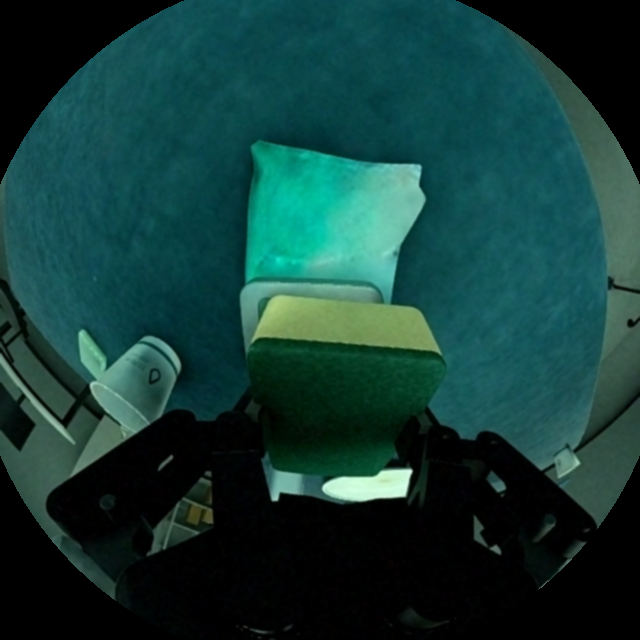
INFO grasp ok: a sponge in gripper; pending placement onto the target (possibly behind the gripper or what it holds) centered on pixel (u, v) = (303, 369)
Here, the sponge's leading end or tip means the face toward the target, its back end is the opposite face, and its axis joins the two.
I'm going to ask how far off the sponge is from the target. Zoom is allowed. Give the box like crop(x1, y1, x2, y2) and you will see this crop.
crop(180, 200, 540, 560)
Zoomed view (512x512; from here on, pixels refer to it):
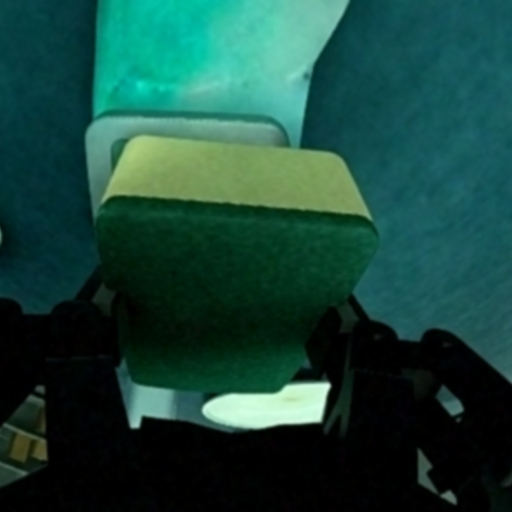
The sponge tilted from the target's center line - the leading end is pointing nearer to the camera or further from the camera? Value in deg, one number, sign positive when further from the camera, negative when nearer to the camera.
0
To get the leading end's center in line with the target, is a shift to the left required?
Yes
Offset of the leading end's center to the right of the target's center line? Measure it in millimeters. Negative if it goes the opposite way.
+18.0
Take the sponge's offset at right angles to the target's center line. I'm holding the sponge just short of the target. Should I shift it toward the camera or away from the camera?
I should shift it toward the camera.
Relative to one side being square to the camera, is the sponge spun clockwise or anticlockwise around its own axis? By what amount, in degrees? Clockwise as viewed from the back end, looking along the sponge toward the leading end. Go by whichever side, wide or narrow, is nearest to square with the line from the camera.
Clockwise, 5°
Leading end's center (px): (221, 266)
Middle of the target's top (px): (175, 240)
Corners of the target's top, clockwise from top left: (70, 109), (295, 127), (244, 317), (107, 301)
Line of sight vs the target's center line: 47°
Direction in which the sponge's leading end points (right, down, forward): [0.07, -0.56, 0.83]
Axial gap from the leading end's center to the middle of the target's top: 9.5 mm
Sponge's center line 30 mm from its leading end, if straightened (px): (217, 338)
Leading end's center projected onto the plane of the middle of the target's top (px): (221, 248)
